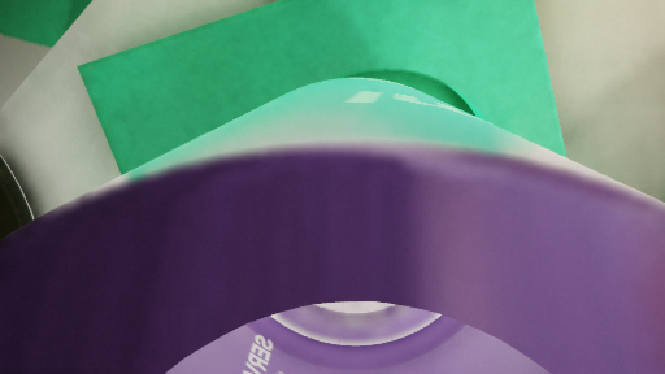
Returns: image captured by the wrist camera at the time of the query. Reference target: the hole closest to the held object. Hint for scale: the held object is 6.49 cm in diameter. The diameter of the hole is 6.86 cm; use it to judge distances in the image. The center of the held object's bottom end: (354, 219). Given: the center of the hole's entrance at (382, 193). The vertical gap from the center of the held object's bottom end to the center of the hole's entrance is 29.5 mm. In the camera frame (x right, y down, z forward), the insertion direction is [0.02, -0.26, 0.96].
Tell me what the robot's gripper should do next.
Swing the held object's tail end 3 degrees to the far side, pivoting on its leading end. Move the held object 0.0080 m right and 0.0031 m to the far side. Then slide it straight in.
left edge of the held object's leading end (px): (242, 233)
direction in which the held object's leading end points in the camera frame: [0.03, -0.21, 0.98]
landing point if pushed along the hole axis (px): (353, 186)
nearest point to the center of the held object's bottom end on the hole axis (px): (390, 228)
